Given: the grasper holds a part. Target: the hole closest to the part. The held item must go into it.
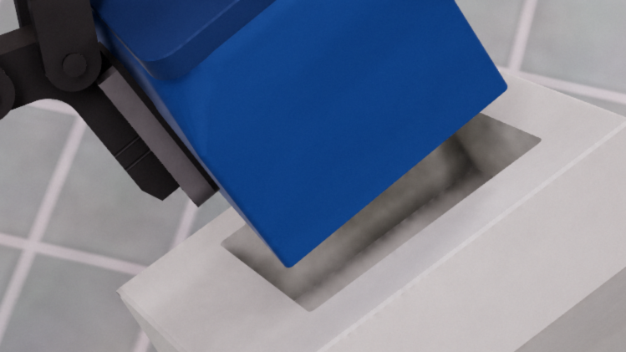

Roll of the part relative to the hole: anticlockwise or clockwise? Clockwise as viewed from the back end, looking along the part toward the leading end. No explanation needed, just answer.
clockwise
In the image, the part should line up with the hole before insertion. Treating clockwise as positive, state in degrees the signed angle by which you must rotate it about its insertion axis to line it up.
-4°
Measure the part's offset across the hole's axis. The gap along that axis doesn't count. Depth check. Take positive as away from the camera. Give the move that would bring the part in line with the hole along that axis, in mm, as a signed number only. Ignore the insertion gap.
+4.1
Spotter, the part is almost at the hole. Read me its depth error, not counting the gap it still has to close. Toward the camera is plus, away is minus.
+4.1 mm
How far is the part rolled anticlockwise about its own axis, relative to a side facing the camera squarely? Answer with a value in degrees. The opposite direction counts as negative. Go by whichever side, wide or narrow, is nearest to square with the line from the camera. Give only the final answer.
6
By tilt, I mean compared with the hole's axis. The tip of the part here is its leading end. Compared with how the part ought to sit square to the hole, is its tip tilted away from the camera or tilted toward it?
Away from the camera
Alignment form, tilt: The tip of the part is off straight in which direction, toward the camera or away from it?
The tip is off straight by 18° away from the camera.
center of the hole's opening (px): (373, 194)
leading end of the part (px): (336, 116)
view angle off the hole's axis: 68°
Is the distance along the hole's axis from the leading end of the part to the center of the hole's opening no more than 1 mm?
no
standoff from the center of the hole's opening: 22.5 mm
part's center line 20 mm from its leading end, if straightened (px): (291, 45)
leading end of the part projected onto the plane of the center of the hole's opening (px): (384, 195)
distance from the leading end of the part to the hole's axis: 4.6 mm
